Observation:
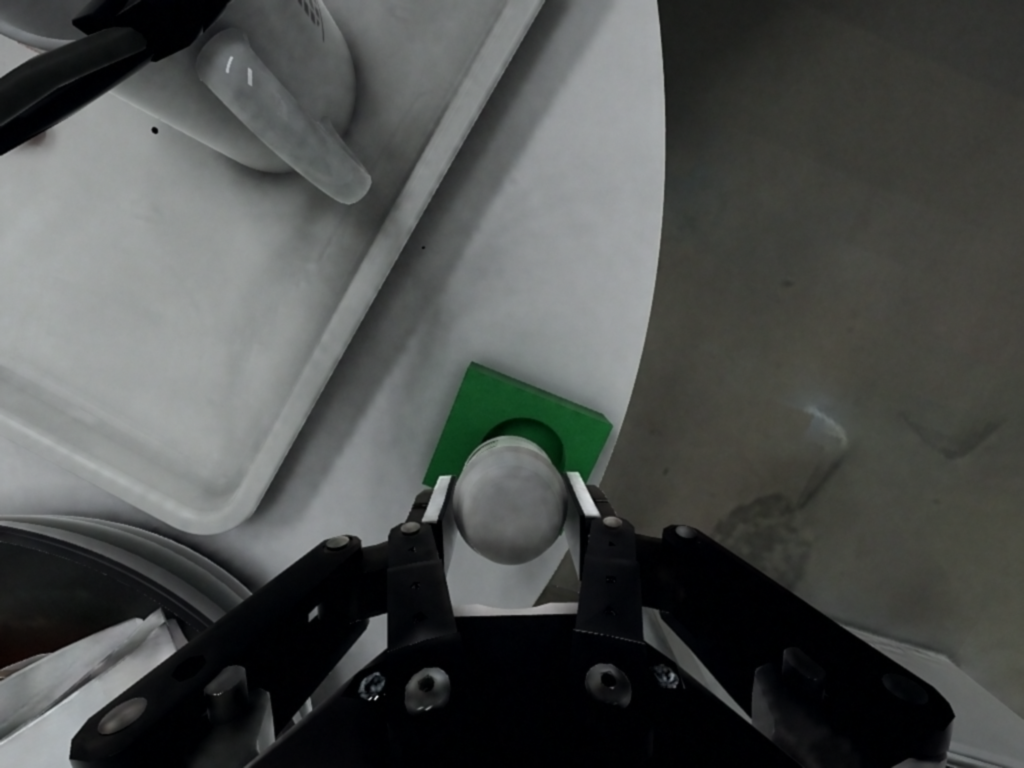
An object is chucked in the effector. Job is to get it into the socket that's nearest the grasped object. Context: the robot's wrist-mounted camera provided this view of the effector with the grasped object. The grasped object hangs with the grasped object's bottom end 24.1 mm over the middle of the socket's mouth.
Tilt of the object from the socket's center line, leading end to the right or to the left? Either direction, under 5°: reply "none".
none
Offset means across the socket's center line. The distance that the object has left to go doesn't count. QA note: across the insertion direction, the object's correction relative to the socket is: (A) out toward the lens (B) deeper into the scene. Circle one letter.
A
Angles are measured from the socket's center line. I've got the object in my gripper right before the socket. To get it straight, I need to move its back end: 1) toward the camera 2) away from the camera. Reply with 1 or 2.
2
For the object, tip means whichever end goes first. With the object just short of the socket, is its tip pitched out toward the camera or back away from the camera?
Back away from the camera
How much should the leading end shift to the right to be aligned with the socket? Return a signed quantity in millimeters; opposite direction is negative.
6.8
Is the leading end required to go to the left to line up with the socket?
No
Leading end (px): (508, 483)
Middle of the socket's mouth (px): (521, 460)
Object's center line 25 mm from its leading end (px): (509, 492)
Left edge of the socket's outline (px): (477, 462)
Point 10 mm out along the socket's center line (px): (522, 467)
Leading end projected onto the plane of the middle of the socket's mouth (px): (508, 463)
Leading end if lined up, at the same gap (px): (523, 479)
